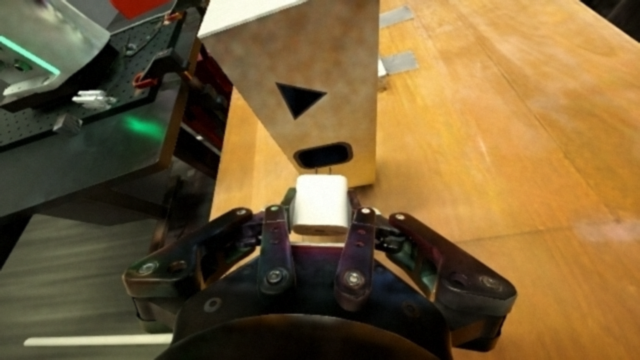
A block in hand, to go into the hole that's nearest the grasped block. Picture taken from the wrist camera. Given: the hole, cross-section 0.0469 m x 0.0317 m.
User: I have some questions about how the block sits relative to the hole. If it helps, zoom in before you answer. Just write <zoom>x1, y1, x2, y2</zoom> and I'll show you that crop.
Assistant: <zoom>270, 120, 410, 260</zoom>
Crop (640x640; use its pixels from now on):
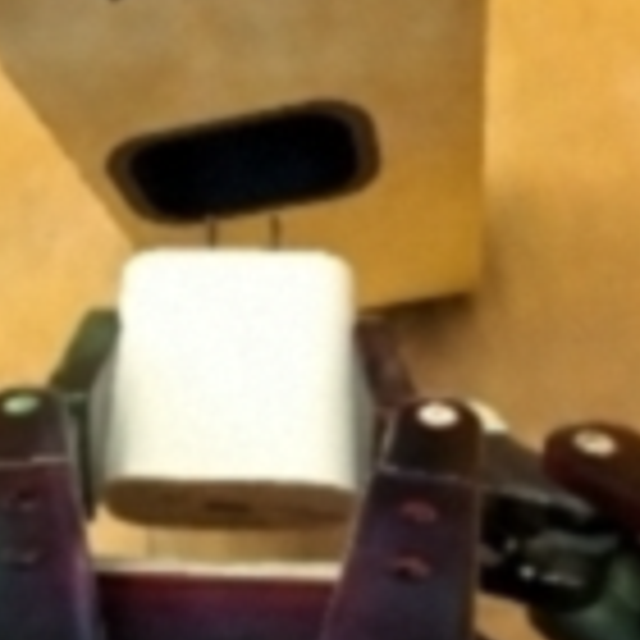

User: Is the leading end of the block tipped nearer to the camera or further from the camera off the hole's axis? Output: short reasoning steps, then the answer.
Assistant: If it were straight, the block would be seen about 60° from end-on
It's seen about 54° from end-on
Its rear end leans 60 - 54 = 6° nearer to the camera, so its leading end points further from the camera
Final answer: Further

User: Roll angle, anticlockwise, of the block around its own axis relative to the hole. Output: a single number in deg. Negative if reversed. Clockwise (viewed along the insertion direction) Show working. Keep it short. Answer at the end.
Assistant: Across its leading end, its midline runs from [207, 219] to [279, 220]
Matched to the hole, that would run from [208, 223] to [278, 216]
So it's rolled about 10° clockwise
Final answer: -10

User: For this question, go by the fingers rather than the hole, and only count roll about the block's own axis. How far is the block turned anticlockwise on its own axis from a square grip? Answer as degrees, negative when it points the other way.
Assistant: +3

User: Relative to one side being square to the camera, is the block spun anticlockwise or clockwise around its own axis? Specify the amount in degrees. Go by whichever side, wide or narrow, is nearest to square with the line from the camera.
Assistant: Anticlockwise, 5 deg

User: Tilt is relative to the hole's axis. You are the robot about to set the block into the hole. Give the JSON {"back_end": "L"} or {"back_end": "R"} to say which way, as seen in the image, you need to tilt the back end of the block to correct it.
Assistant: {"back_end": "R"}

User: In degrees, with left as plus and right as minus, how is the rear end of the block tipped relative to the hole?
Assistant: +7°

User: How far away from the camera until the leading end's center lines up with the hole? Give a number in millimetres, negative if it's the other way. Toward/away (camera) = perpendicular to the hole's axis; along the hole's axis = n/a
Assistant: +6.4

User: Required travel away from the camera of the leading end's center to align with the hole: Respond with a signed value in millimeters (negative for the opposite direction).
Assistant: +6.4

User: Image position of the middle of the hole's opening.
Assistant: [245, 169]

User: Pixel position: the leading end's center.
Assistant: [243, 220]

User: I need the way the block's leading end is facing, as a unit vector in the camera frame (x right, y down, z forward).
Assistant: [0.05, -0.85, 0.53]

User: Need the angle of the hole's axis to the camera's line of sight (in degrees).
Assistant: 57 deg

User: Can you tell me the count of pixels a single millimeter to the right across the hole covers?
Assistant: 4.7

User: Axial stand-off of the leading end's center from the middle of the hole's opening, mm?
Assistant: 15.8 mm

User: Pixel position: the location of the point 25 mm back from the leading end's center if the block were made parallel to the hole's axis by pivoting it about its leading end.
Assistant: [253, 337]

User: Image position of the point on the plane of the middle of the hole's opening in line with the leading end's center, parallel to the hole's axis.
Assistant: [237, 153]
